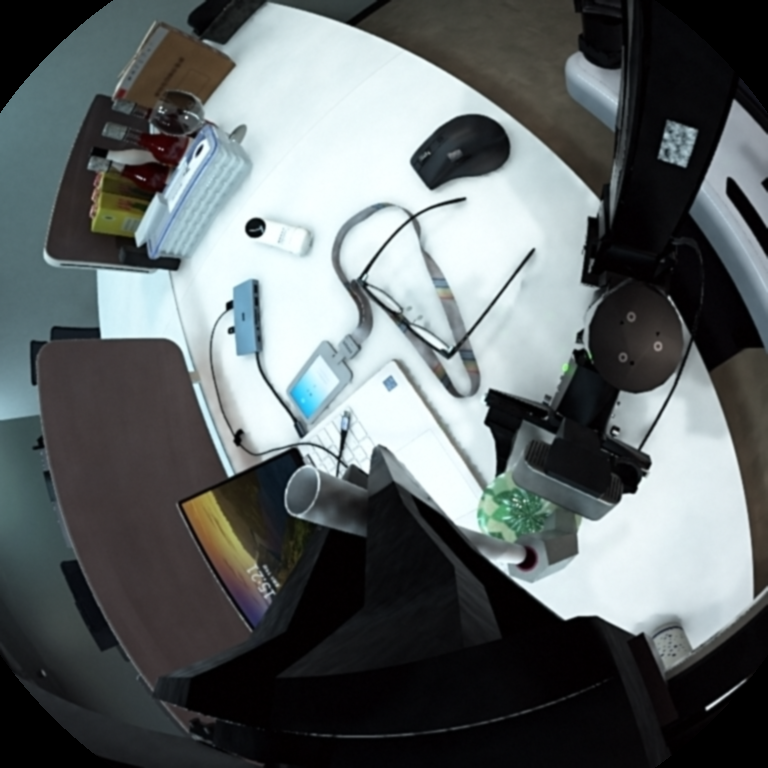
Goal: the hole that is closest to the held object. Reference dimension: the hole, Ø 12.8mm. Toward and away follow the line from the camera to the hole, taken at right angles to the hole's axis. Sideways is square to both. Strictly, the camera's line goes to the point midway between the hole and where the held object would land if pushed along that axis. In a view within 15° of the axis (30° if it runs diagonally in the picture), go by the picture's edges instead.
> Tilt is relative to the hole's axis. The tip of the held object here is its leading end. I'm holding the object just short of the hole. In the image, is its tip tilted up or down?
Down

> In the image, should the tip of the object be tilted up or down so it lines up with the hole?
up

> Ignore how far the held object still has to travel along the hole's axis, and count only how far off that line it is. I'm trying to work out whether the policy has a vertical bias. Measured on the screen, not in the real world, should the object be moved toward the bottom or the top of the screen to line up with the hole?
Bottom

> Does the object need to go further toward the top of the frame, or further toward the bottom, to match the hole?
Further toward the bottom

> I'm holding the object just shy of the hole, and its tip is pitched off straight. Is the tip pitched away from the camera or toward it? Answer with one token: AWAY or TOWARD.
AWAY

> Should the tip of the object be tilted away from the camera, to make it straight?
No

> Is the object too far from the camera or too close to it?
Too far from the camera, by 3.3 mm.

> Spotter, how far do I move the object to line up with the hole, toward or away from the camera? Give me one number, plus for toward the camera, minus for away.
+3.3 mm

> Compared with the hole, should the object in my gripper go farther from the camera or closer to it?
It should go closer to the camera.
